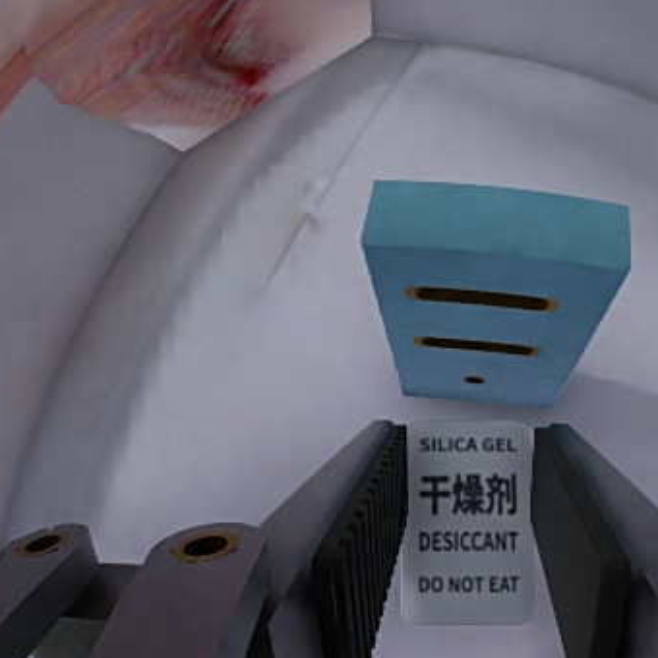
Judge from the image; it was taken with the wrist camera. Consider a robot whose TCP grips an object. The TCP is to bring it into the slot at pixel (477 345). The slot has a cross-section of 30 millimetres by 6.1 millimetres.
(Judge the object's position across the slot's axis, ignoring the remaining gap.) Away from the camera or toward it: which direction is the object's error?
Toward the camera.
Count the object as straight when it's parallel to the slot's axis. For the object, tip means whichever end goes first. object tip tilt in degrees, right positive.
-5
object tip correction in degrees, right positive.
5
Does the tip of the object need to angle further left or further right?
Further right
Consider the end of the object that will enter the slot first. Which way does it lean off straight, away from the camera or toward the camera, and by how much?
Away from the camera, 4°
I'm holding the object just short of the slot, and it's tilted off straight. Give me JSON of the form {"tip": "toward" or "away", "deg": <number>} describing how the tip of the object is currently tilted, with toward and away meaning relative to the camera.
{"tip": "away", "deg": 4}
